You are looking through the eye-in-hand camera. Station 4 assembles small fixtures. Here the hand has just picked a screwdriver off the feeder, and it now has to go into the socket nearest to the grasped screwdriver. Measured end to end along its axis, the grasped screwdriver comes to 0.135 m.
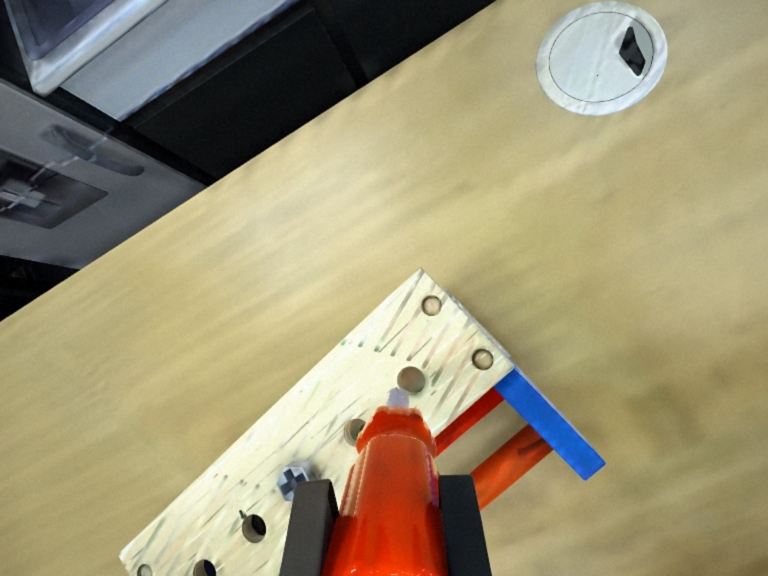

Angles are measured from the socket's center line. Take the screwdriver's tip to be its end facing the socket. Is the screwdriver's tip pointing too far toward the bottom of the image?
No
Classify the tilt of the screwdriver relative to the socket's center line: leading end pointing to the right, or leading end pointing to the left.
Left
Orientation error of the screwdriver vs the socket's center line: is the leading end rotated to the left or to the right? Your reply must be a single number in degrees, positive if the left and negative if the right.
12.5
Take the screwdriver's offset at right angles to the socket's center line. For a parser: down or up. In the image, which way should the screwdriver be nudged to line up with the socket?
up
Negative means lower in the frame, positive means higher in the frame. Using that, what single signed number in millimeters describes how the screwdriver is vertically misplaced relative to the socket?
-3 mm
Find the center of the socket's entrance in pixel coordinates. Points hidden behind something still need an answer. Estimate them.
(410, 380)
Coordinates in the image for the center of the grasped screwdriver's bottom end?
(397, 391)
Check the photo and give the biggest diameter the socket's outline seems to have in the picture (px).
29
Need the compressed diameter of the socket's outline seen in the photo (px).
27
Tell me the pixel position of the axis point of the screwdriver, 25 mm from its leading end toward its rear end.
(397, 409)
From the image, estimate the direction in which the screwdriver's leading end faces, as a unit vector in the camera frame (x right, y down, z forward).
[0.04, -0.05, 1.00]
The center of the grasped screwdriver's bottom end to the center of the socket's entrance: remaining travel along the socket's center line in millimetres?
Can't tell exactly from nearly end-on: roughly 17 to 41 mm. A side view would help.
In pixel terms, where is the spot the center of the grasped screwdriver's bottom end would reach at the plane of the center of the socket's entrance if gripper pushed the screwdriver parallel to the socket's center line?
(409, 385)
